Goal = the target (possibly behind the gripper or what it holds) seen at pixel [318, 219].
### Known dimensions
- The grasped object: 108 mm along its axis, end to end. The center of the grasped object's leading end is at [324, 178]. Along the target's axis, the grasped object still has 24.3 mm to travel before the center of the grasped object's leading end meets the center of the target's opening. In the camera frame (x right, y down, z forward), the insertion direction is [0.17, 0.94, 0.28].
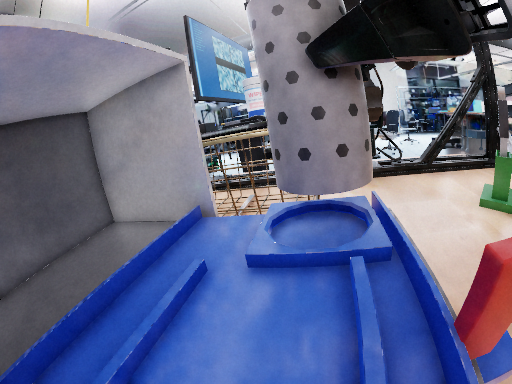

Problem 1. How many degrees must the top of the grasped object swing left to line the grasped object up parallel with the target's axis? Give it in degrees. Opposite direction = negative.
0
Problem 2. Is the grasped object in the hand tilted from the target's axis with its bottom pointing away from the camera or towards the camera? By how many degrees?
0°
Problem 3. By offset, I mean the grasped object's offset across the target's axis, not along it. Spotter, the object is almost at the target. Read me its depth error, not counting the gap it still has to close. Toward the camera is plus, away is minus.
-4.0 mm
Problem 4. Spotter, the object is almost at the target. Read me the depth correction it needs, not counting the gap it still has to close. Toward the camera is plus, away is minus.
+4.0 mm
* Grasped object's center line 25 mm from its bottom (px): [320, 137]
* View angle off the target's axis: 65°
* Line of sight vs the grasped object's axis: 75°
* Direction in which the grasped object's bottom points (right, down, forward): [0.17, 0.95, 0.28]
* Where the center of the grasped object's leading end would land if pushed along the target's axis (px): [327, 216]
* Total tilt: 0°
